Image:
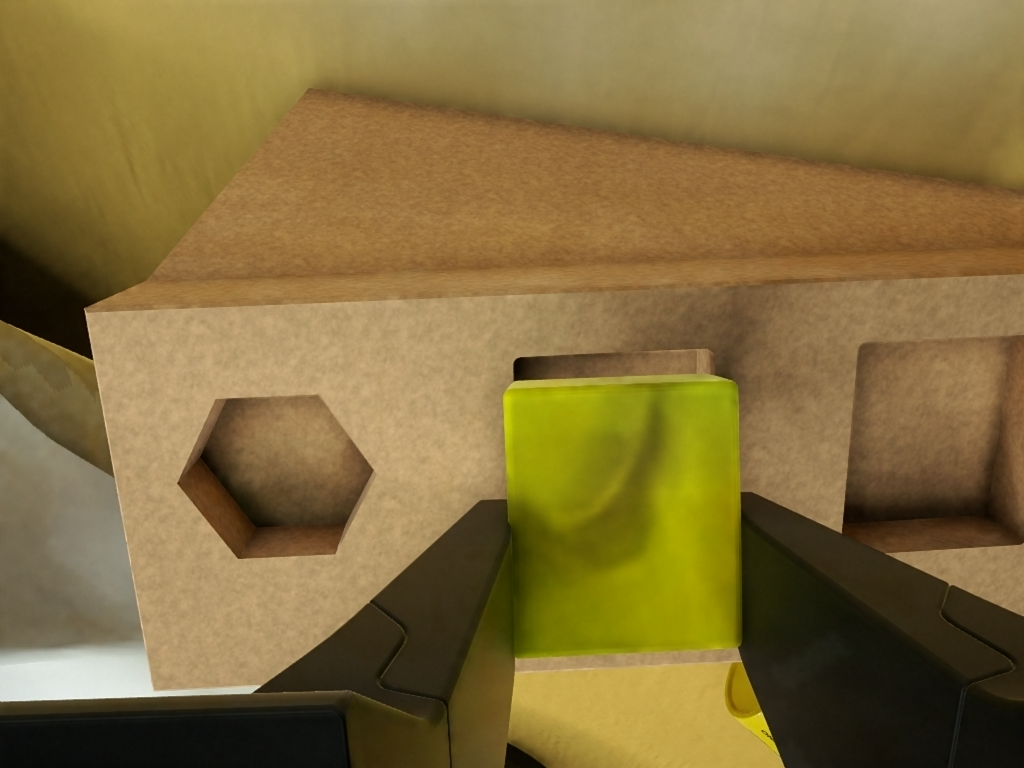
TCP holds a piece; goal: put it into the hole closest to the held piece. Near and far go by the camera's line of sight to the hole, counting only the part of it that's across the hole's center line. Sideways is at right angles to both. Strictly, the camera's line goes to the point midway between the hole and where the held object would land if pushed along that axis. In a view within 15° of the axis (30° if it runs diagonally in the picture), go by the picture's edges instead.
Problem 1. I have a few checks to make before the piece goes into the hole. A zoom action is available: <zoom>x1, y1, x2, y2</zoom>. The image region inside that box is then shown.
<zoom>280, 240, 740, 700</zoom>
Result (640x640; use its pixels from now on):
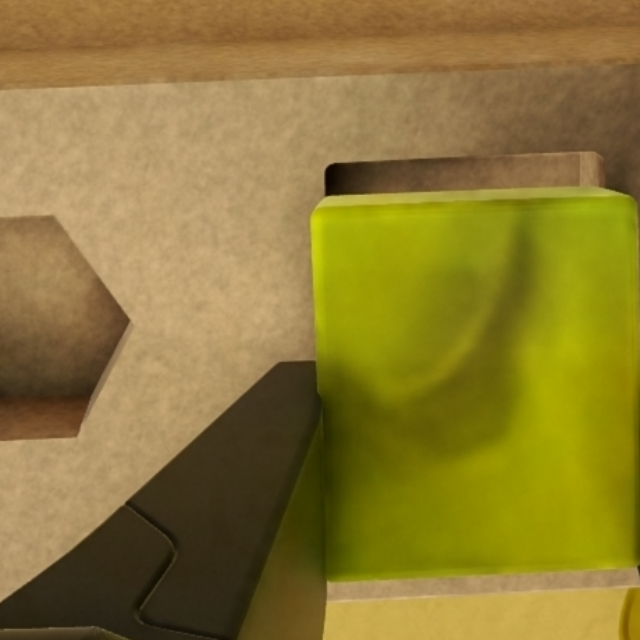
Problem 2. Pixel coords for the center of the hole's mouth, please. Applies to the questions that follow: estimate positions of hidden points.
[464, 311]
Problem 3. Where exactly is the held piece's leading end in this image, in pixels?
[462, 352]
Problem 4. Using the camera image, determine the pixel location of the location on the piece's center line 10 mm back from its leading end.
[475, 378]
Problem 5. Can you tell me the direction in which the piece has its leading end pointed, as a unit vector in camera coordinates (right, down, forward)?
[0.00, -0.10, 1.00]
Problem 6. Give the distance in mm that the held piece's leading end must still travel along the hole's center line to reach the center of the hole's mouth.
9.9 mm
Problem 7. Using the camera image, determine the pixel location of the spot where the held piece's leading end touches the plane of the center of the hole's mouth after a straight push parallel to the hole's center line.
[448, 314]
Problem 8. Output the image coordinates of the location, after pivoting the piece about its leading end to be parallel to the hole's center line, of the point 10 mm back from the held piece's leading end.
[478, 398]
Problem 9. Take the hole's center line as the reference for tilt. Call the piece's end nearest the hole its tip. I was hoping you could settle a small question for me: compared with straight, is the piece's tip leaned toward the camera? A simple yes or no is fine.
No
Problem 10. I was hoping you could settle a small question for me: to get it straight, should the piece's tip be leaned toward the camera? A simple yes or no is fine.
Yes
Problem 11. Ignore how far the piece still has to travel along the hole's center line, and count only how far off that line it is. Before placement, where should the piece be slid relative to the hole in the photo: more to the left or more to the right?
It should be slid more to the right.
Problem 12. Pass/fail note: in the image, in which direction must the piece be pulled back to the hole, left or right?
Right
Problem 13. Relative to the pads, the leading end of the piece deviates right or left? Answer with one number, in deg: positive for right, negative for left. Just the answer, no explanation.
0
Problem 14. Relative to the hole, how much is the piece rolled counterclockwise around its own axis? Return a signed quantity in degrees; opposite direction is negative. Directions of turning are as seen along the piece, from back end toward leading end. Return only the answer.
0
